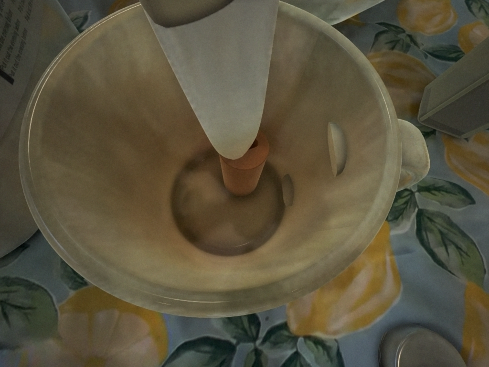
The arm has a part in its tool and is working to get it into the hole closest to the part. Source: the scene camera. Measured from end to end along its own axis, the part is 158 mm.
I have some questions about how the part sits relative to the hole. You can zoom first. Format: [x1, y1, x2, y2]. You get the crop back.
[110, 40, 310, 240]
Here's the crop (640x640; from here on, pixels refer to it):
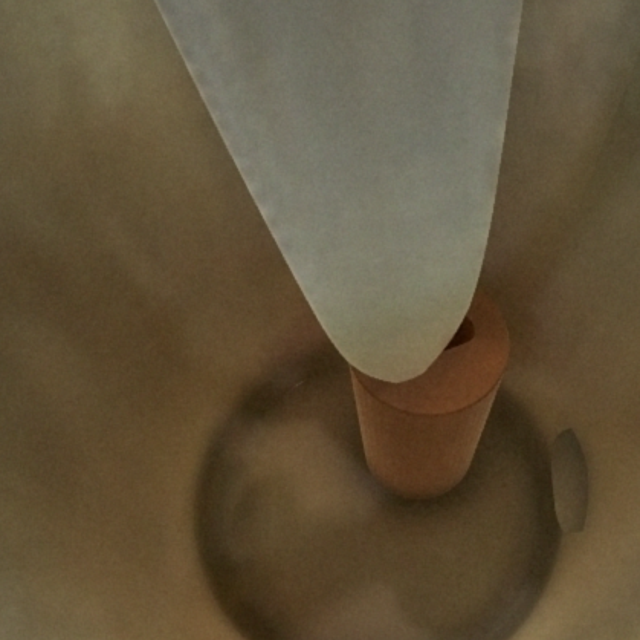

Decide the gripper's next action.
Tilt the part's upper end 14.5 degrees farther from the camera, pivoting on its lower end. Move the part 2.6 mm right and 9.6 mm farther from the camera. Then guide it straight in.

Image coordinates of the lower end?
(406, 372)

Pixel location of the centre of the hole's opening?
(428, 339)

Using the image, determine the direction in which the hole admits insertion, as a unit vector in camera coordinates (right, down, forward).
[-0.05, 0.30, 0.95]

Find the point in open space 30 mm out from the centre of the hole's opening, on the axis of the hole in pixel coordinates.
(442, 183)

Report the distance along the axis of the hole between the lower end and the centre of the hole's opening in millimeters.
8.7 mm

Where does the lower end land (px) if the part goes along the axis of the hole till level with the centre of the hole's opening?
(406, 400)

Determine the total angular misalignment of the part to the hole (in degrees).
14.5
